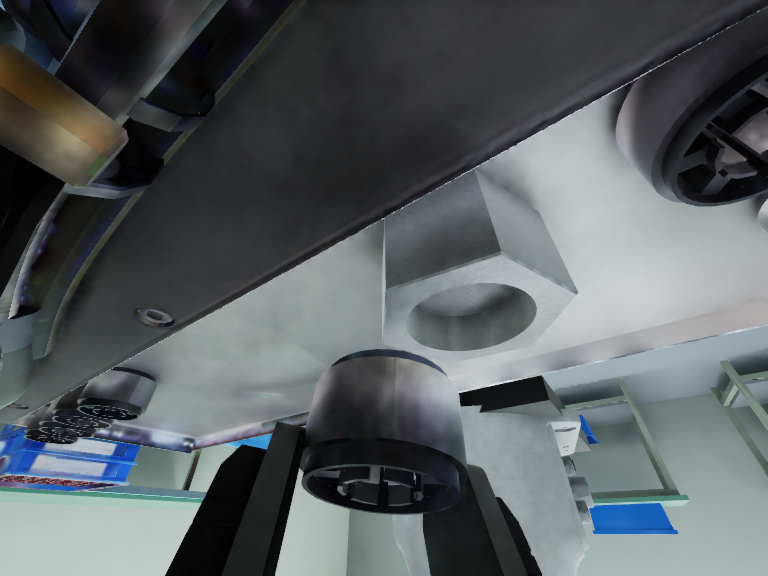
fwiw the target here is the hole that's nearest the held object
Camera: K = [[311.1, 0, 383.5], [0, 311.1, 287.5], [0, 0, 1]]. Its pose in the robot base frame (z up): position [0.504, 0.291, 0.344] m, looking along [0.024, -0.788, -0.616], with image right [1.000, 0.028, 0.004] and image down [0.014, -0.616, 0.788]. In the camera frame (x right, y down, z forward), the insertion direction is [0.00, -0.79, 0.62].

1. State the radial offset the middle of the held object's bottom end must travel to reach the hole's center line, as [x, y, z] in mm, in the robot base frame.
[24.5, 0.9, 0.0]

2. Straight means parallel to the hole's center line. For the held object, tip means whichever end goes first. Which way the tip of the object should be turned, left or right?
It should be turned to the left.

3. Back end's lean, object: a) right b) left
b

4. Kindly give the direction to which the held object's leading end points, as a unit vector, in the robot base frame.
[0.08, -0.17, -0.98]

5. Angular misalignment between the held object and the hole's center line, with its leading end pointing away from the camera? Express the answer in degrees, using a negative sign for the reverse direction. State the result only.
11
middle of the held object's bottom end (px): (387, 386)
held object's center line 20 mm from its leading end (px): (381, 471)
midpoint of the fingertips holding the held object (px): (370, 495)
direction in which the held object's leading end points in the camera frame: [0.08, -0.67, 0.74]
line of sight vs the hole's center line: 60°

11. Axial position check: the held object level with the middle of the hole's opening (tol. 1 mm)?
no
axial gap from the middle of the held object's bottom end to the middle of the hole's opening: 19 mm
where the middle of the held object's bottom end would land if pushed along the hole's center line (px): (387, 323)
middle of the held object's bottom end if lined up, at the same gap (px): (482, 386)
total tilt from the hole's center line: 11°
